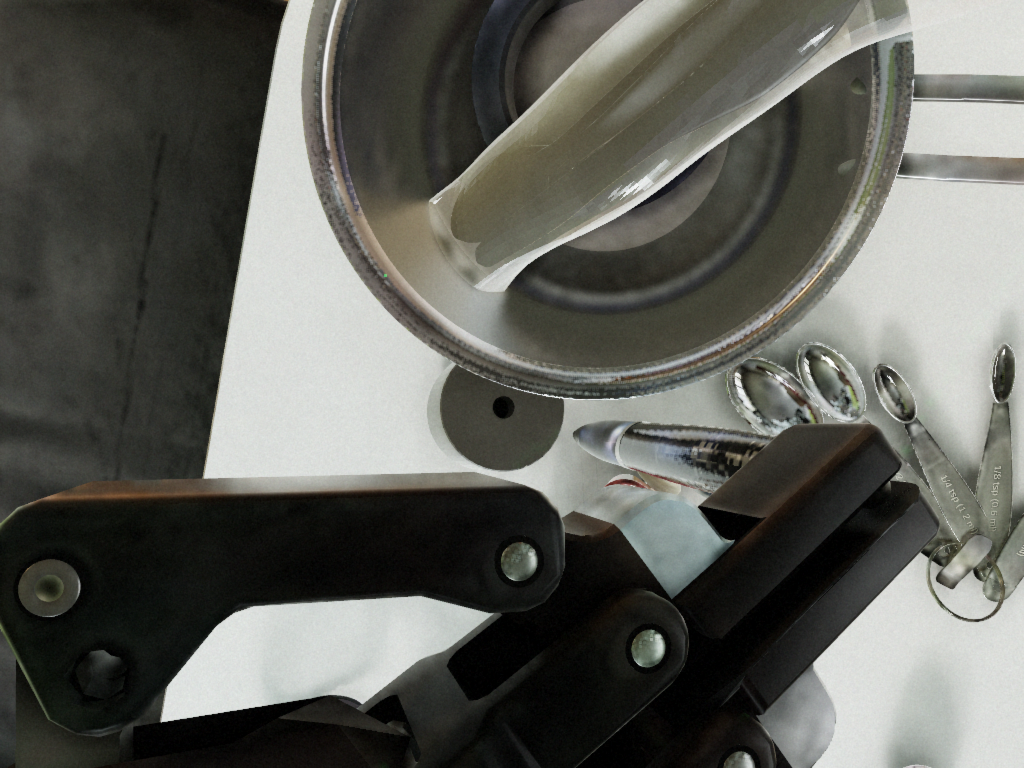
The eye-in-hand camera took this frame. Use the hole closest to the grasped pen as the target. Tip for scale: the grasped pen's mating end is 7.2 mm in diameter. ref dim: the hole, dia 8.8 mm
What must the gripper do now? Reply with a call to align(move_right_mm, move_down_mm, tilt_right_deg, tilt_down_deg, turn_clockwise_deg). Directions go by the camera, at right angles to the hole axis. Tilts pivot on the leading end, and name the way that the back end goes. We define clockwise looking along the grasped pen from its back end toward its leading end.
align(-4.9, -12.6, 2, -4, 0)
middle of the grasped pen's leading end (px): (577, 435)
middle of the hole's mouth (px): (503, 407)
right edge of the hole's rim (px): (514, 407)
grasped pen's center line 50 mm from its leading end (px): (637, 446)
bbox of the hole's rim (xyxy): [492, 396, 514, 418]
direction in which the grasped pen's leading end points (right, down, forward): [-0.21, 0.01, 0.98]
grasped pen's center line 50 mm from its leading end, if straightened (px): (643, 430)
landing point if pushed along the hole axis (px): (515, 439)
